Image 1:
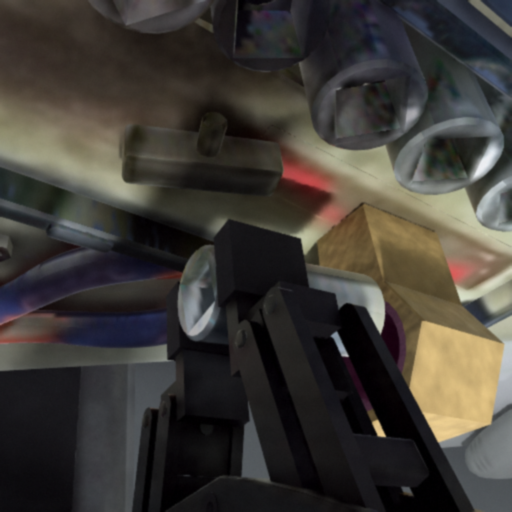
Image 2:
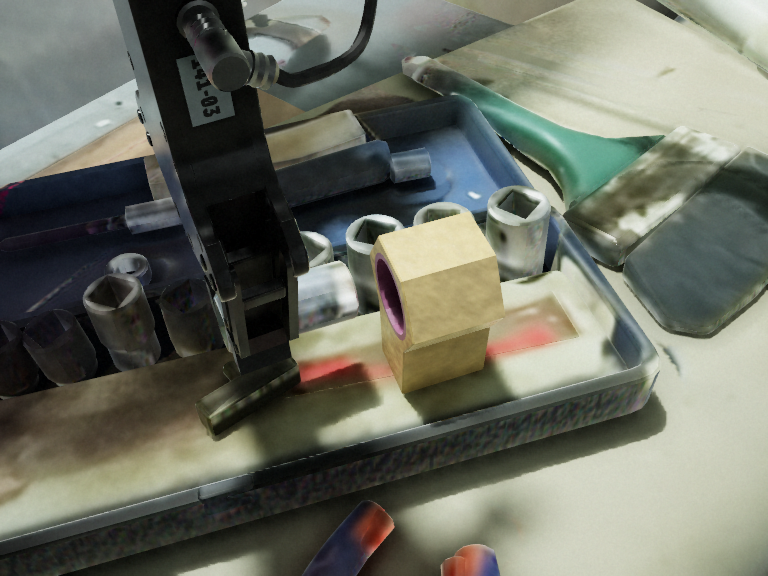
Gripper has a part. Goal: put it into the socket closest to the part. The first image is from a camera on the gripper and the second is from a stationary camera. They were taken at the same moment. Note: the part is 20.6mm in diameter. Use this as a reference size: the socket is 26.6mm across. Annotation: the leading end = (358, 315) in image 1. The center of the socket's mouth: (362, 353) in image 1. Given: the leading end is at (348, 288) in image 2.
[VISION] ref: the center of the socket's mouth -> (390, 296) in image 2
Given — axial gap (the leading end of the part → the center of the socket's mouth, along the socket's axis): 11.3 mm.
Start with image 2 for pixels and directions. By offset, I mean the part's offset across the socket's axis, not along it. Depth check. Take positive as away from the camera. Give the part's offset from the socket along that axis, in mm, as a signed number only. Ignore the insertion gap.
+10.0
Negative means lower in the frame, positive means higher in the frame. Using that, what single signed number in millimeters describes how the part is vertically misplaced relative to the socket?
+6.5 mm
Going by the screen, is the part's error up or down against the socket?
The error is up on the screen.
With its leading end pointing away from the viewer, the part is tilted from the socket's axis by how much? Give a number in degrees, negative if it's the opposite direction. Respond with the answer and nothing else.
5
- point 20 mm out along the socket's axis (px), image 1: (304, 339)
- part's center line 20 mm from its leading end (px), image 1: (292, 306)
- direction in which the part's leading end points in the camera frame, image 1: [0.85, 0.16, 0.51]
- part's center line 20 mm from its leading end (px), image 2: (293, 304)
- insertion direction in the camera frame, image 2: [0.94, -0.27, 0.21]
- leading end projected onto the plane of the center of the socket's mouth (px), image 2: (379, 280)
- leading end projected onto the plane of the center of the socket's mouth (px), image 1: (390, 324)
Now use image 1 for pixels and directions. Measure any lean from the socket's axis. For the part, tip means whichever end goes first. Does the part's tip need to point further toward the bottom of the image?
Yes
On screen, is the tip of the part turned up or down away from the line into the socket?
up
